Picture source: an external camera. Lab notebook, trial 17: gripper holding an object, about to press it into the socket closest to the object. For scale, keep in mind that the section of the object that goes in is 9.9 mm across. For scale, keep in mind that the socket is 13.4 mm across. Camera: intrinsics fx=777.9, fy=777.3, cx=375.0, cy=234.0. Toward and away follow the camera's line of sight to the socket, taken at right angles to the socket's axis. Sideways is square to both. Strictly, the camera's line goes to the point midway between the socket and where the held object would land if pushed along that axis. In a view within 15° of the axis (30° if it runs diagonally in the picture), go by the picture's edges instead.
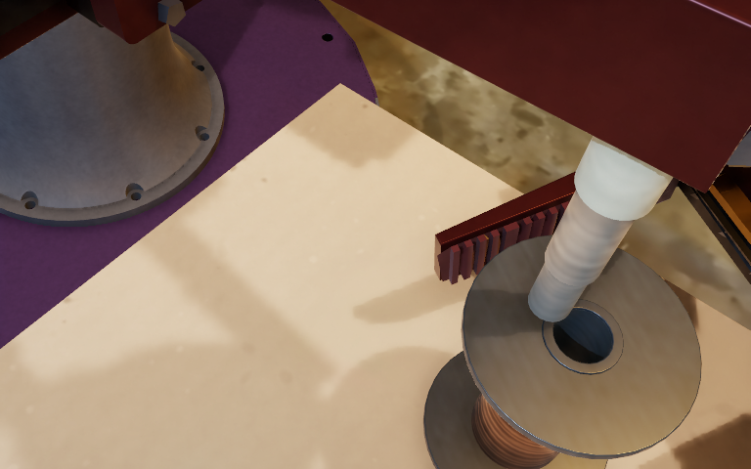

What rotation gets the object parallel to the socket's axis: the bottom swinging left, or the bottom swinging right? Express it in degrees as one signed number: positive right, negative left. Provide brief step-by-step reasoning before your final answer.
Bottom at [548, 304]
30 mm back along its center line: [589, 232]
If it were straight, that would be at [590, 233]
The difference has a component of 1.8 px left
At about 5.23 px/mm, that's 1.8 / 5.23 = 0.3 mm
Its upper end leans asin(0.3 / 30) = 1° that way, so its bottom points right
=> -1

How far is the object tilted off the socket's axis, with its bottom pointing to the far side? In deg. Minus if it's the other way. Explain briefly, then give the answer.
Bottom at [548, 304]
30 mm back along its center line: [589, 232]
If it were straight, that would be at [590, 233]
The difference has a component of 0.5 px to the far side
At about 4.03 px/mm, that's 0.5 / 4.03 = 0.1 mm
Its upper end leans asin(0.1 / 30) = 0° that way
=> 0

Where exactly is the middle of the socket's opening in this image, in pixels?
[583, 335]

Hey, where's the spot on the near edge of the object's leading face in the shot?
[537, 319]

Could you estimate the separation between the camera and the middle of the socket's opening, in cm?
18.5 cm

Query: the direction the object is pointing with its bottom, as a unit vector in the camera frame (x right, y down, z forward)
[-0.08, 0.55, 0.83]

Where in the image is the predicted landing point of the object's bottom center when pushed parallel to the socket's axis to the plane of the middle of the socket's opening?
[544, 310]

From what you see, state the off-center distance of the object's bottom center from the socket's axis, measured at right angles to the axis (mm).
10.1 mm
